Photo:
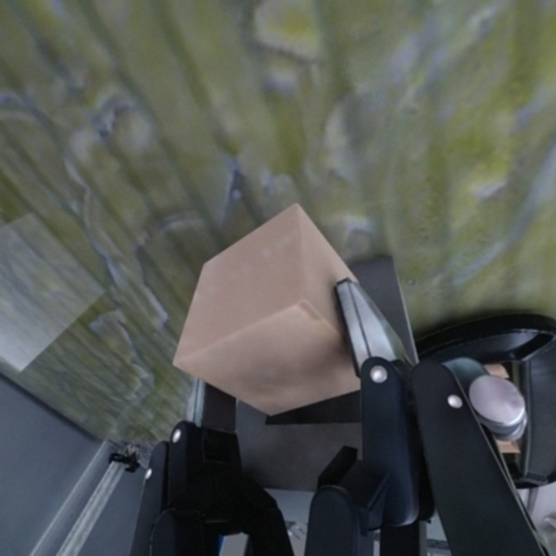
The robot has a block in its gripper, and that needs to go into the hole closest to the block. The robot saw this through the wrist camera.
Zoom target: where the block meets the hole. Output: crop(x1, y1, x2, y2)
crop(150, 190, 460, 500)
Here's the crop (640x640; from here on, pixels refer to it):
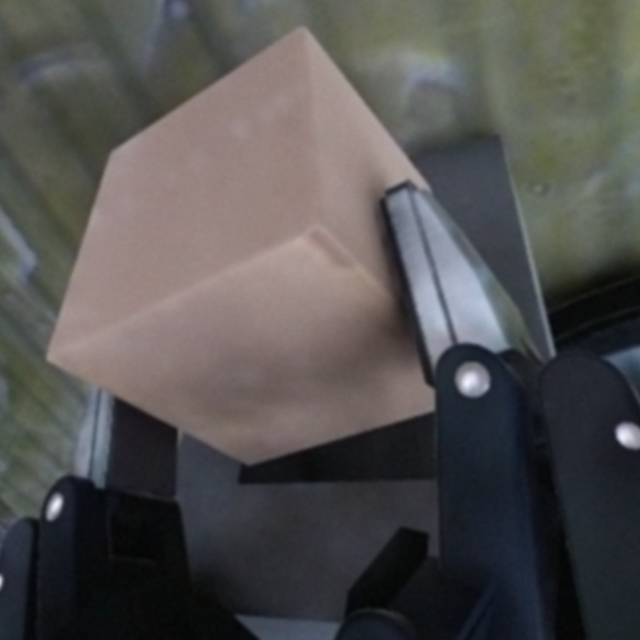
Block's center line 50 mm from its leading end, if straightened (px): [262, 167]
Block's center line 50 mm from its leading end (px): [218, 208]
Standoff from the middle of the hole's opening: 14.9 mm
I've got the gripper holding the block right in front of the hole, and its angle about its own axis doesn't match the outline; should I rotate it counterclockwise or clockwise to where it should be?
Rotate it 6° clockwise.
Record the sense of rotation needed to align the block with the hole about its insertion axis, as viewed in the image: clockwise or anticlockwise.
clockwise
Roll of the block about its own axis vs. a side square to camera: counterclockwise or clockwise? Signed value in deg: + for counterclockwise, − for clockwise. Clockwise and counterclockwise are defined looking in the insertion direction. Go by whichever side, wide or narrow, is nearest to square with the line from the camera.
-36
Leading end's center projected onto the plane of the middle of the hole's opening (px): [364, 354]
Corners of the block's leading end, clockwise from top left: [253, 270], [430, 186], [492, 396], [247, 467]
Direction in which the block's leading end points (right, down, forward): [0.60, 0.59, 0.54]
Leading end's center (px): [345, 318]
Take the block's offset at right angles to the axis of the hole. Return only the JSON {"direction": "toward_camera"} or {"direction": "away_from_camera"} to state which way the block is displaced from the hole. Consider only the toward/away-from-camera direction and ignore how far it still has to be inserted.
{"direction": "away_from_camera"}
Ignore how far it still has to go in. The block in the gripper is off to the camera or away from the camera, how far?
Away from the camera, 3.2 mm.
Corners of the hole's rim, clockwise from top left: [279, 294], [478, 260], [507, 477], [236, 484]
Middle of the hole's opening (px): [366, 364]
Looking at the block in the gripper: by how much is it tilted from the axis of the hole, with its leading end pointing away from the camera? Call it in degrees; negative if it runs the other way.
+4
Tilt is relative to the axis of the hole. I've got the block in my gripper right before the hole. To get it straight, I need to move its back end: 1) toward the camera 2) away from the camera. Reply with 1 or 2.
2
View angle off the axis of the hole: 41°
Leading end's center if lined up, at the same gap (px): [346, 328]
